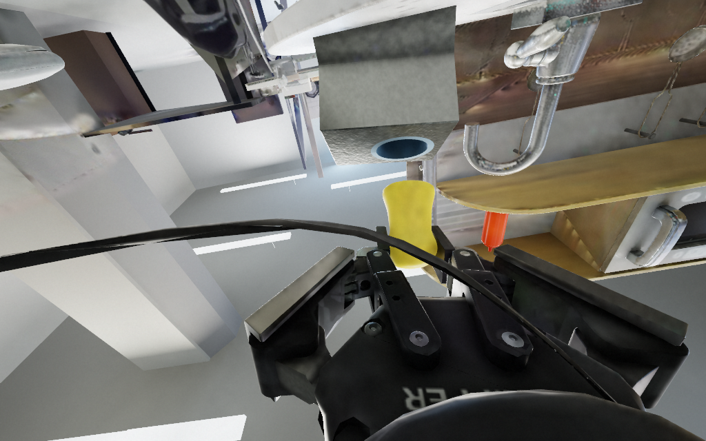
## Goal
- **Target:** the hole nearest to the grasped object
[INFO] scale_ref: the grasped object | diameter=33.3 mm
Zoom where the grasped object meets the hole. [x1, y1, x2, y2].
[330, 110, 540, 320]
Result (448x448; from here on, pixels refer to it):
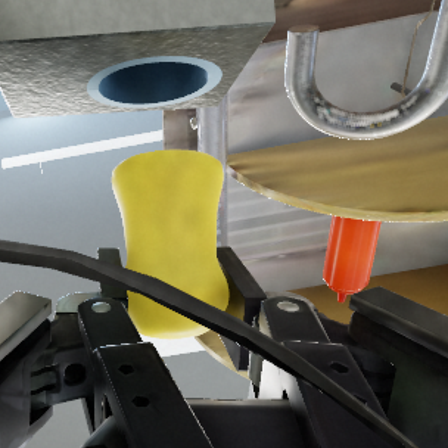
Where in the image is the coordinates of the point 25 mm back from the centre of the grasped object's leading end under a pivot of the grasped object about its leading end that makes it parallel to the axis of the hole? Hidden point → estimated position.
(169, 248)
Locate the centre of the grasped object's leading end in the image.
(165, 167)
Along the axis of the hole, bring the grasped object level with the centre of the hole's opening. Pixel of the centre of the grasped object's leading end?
(160, 84)
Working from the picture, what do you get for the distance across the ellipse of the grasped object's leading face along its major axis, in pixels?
110
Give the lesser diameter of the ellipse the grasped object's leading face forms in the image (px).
36
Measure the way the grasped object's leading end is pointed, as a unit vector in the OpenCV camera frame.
[0.00, -0.98, 0.21]
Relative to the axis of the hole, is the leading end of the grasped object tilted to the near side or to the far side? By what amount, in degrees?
7° to the far side
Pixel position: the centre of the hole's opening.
(152, 84)
